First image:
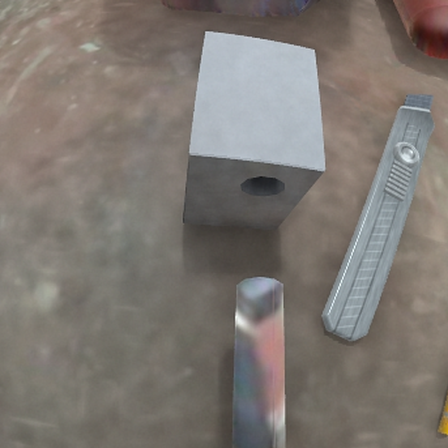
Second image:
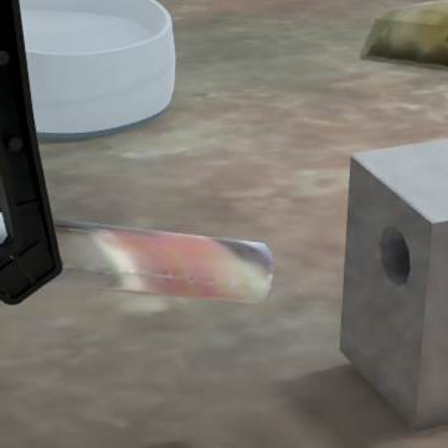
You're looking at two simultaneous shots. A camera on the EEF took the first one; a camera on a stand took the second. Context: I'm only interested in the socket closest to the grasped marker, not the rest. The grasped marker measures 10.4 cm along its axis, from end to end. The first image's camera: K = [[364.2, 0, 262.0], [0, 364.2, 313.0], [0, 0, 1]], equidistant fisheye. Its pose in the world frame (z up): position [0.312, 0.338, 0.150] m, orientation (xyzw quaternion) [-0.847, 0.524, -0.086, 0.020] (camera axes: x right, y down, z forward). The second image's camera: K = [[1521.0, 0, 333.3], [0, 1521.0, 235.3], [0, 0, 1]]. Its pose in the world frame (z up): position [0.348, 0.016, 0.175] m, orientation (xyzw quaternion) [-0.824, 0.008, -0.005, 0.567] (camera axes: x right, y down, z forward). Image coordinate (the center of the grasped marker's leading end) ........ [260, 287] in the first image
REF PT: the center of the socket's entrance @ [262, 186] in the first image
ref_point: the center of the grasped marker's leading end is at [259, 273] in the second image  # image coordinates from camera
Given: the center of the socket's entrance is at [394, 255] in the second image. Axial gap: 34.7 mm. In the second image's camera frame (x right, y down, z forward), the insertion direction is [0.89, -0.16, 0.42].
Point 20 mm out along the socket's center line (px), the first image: [262, 243]
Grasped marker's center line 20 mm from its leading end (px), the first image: [259, 351]
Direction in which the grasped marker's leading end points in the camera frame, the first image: [0.00, -0.92, 0.39]
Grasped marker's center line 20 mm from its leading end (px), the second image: [178, 265]
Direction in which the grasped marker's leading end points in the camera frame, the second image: [0.87, 0.10, 0.47]
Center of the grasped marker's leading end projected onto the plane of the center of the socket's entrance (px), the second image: [393, 248]
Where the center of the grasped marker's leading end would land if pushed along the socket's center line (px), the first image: [261, 184]

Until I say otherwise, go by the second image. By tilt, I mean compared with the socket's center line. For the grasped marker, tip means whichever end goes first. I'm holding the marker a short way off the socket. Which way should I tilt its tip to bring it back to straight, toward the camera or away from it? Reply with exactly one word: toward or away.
toward

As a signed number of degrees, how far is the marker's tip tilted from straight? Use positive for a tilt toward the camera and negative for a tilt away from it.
-5°

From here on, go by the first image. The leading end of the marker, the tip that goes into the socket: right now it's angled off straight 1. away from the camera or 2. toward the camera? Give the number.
1

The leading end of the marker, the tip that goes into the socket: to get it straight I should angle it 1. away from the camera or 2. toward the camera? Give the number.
2

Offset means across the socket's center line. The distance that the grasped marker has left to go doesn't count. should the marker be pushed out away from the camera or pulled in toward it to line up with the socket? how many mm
pushed out away from the camera, 1.7 mm

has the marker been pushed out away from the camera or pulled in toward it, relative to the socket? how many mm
pulled in toward the camera, 1.7 mm

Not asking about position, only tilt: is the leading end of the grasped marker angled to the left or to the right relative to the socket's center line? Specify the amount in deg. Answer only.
0°
